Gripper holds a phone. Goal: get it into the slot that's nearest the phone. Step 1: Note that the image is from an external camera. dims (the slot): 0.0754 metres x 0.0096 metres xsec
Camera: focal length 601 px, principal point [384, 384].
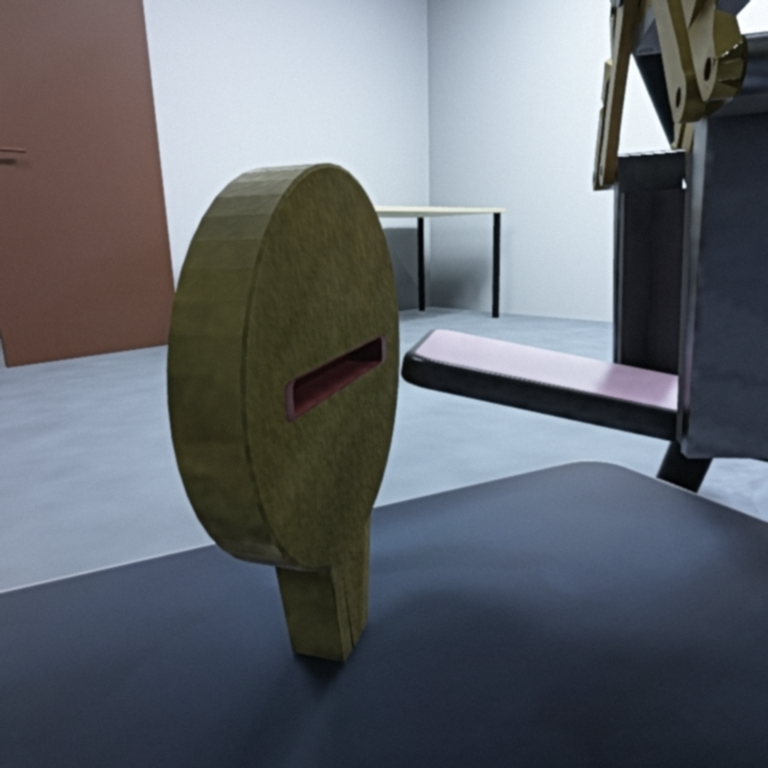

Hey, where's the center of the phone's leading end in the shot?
[415, 350]
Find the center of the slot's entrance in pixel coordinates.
[345, 369]
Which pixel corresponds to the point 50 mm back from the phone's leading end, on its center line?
[572, 382]
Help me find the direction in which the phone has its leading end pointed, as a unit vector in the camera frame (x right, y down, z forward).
[-0.97, -0.21, 0.14]
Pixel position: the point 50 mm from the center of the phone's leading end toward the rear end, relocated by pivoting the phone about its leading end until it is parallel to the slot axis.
[578, 354]
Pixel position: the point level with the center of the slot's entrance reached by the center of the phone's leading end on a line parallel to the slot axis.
[356, 348]
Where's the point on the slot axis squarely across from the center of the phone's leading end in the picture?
[407, 372]
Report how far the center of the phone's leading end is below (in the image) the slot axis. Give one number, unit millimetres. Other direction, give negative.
-7.1
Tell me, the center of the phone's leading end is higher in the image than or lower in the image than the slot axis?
Higher
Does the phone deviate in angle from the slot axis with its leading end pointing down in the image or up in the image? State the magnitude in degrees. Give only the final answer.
Up, 10 deg
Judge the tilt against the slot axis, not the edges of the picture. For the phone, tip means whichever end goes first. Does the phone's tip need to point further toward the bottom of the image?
Yes
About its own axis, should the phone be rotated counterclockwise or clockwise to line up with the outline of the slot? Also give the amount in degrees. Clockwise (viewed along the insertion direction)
Counterclockwise, 3 deg
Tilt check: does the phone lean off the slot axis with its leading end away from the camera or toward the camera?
Toward
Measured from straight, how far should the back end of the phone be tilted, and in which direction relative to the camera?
9°, toward the camera
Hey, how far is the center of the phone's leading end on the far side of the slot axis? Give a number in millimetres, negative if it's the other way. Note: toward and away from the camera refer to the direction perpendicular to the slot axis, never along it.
+9.0
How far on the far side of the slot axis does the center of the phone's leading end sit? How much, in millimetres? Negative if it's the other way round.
+9.0
